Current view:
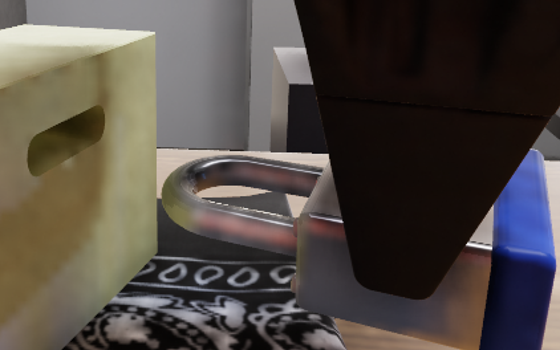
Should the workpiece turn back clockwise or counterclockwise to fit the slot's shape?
clockwise

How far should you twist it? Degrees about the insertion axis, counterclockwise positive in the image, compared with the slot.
-6

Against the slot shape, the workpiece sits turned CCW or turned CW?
CCW

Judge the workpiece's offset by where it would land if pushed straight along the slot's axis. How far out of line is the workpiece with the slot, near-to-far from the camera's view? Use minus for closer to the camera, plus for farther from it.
+13 mm

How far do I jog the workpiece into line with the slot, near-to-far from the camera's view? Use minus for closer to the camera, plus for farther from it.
-13 mm

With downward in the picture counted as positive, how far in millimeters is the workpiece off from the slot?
+6 mm

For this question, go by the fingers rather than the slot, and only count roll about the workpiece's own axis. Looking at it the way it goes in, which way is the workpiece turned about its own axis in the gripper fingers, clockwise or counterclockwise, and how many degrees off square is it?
8° counterclockwise
